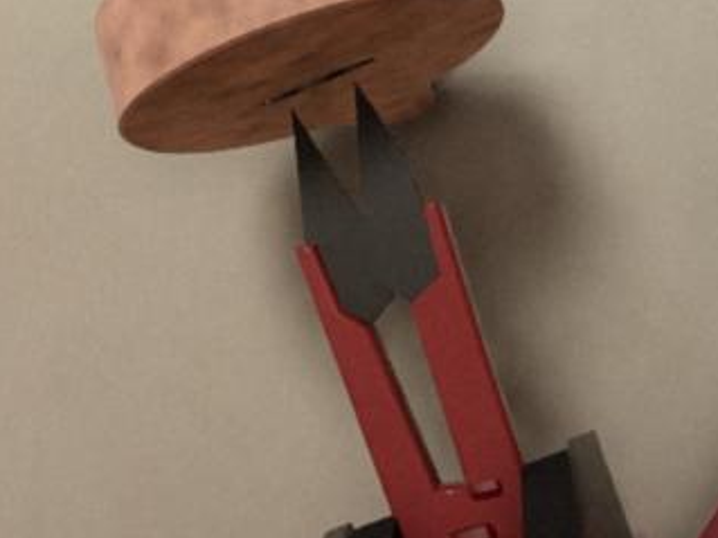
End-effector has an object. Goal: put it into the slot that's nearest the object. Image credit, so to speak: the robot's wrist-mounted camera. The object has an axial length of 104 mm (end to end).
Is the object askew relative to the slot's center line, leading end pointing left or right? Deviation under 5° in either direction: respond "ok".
ok

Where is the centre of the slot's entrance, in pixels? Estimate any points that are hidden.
[317, 82]

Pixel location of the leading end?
[323, 94]

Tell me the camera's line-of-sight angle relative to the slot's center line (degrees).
74

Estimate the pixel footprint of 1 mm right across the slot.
5.8

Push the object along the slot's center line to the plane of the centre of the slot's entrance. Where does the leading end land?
[317, 77]

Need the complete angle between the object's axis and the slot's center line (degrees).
1
